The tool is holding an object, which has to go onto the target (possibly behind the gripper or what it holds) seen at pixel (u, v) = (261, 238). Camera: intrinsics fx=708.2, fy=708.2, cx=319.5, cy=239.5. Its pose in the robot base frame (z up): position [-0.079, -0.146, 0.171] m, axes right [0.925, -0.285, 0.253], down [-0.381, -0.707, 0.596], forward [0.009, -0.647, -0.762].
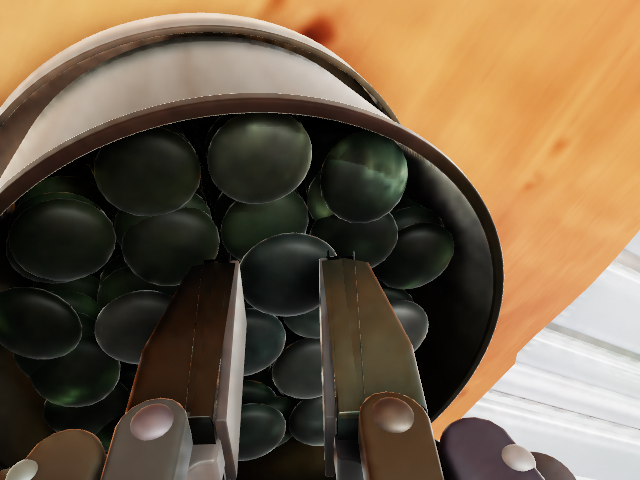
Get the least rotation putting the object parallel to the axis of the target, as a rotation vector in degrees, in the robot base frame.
[1, 6, 0]

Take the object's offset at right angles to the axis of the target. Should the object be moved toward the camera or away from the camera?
away from the camera

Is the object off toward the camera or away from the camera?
toward the camera

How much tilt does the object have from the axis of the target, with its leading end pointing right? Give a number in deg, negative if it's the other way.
6

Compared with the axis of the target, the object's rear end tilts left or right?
left

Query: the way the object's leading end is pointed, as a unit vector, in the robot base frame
[0.10, -0.01, -0.99]

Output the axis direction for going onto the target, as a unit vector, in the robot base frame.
[0.00, 0.00, -1.00]
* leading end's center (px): (288, 269)
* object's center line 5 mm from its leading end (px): (291, 286)
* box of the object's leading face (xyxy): [237, 229, 338, 306]
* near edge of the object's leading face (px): (275, 231)
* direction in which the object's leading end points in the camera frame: [-0.15, -0.62, 0.77]
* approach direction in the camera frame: [-0.25, -0.60, 0.76]
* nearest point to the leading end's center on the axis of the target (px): (276, 283)
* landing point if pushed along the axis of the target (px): (272, 225)
